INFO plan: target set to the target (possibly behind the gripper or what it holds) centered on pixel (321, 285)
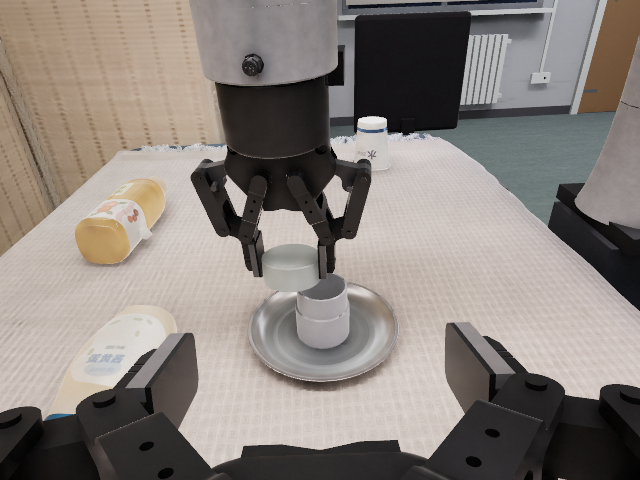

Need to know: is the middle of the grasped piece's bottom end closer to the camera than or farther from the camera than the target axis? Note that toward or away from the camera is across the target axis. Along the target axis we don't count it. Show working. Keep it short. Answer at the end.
Leading end at (292, 277), target at (321, 285)
Gap along the axis ≈ 4.0 mm
Pushed straight on, it lands at (292, 281)
Its miss has a component of 5.7 px farther from the camera
Scale that way ≈ 0.66 px/mm
Offset = 5.7 / 0.66 = 8.6 mm
=> farther
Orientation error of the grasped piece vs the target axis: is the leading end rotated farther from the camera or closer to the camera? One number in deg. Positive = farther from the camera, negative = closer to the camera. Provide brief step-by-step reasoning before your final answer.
If it were straight, the grasped piece would be seen about 55° from end-on
It's seen about 62° from end-on
Its top leans 62 - 55 = 7° farther from the camera, so its leading end points closer to the camera
=> -7
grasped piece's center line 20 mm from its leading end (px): (291, 257)
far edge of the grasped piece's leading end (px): (292, 264)
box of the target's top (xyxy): [296, 271, 346, 300]
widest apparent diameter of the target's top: 51 px
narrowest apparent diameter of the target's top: 29 px
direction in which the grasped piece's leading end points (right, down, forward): [0.02, 0.92, 0.40]
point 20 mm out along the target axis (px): (321, 266)
